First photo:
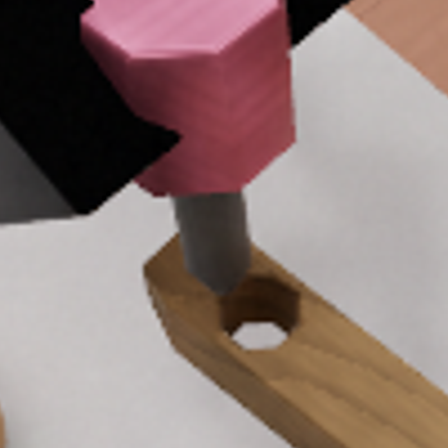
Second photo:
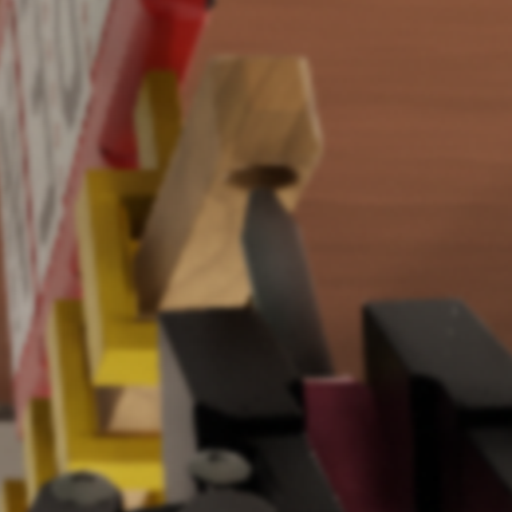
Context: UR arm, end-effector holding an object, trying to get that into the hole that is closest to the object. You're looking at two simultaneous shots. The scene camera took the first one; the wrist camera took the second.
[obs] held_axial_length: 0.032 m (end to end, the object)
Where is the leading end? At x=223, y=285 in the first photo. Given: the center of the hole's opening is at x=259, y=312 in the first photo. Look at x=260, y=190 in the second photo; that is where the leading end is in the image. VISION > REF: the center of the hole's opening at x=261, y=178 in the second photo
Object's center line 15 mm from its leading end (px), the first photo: x=203, y=164
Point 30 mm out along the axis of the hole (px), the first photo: x=265, y=92
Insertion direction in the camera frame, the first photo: [-0.14, 0.48, 0.86]
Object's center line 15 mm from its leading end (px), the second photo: x=298, y=359
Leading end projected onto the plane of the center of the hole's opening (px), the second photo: x=256, y=166
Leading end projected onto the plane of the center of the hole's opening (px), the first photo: x=224, y=297
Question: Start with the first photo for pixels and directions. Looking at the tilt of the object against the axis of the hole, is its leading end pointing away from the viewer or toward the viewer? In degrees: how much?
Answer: 7° toward
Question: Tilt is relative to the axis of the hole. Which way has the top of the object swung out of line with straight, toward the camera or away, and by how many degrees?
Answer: Away from the camera, 7°
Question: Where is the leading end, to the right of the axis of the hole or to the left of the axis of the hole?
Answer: Left
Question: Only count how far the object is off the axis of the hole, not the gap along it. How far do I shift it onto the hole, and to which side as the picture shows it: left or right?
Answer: 3 mm to the right
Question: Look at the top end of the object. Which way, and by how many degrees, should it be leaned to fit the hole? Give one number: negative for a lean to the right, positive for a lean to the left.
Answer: -5°
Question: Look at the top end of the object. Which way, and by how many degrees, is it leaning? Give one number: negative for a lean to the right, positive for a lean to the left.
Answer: +5°
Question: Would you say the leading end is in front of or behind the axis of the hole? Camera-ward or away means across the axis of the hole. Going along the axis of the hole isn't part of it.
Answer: Behind
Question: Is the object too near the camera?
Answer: No
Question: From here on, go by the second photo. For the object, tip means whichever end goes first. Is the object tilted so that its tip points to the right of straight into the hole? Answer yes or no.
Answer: no
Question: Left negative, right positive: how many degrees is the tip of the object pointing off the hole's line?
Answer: -4°
